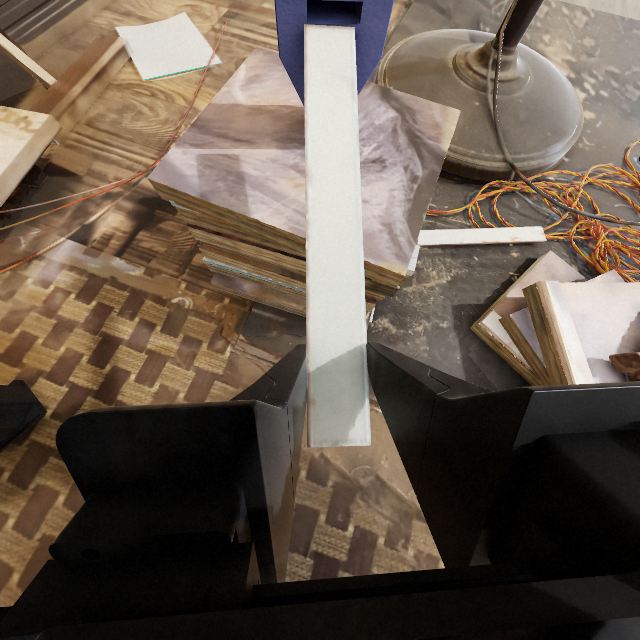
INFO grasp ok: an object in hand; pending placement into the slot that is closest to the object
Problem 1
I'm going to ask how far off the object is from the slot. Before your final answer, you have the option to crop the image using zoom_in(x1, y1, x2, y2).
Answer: zoom_in(240, 0, 480, 240)
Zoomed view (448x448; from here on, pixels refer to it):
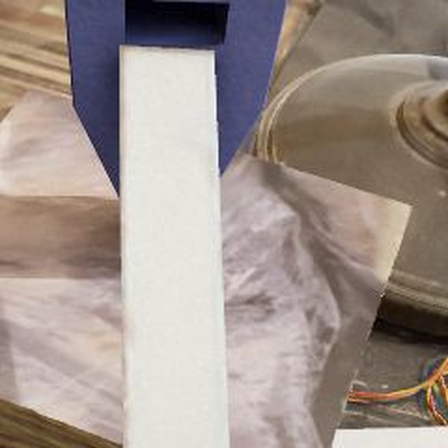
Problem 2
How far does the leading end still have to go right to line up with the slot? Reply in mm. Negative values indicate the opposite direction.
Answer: 4.8
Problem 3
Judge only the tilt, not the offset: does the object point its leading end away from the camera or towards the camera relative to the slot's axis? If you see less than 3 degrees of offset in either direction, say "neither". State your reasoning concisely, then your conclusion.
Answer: If it were straight, the object would be seen about 23° from end-on
It's seen about 33° from end-on
Its back end leans 33 - 23 = 10° away from the camera, so its leading end points towards the camera
So: Towards
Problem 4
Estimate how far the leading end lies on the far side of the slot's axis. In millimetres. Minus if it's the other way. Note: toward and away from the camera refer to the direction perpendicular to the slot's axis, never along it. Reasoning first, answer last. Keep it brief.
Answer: Leading end at [166, 61], slot at [176, 23]
Gap along the axis ≈ 7.2 mm
Pushed straight in, it lands at [163, 46]
Its miss has a component of 15.5 px away from the camera
Scale that way ≈ 4.82 px/mm
Offset = 15.5 / 4.82 = 3.2 mm
So: 3.2
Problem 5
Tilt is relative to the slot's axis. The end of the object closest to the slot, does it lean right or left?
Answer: It leans right.
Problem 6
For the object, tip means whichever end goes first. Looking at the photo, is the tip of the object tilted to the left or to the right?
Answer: To the right.
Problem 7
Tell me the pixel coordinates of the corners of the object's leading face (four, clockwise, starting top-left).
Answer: [119, 45], [214, 50], [210, 76], [119, 71]
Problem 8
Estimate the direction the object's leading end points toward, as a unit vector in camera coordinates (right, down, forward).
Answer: [-0.02, -0.99, 0.12]
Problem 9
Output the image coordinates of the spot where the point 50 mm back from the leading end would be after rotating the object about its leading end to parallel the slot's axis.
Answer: [185, 173]
